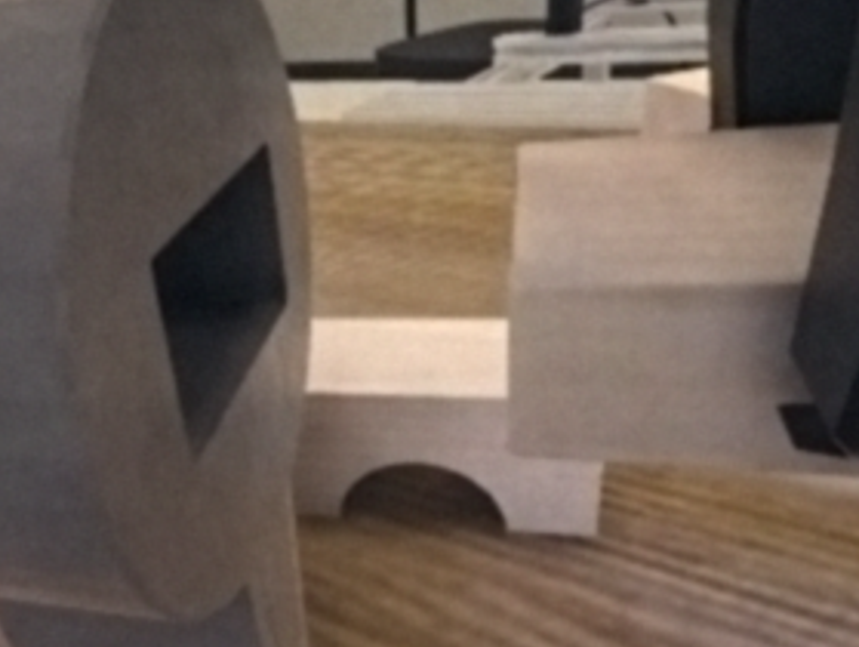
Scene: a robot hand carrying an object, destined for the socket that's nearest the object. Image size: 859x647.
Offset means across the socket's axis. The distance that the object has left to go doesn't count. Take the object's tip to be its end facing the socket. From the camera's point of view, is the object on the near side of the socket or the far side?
The near side.
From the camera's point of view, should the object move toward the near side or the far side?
Toward the far side.
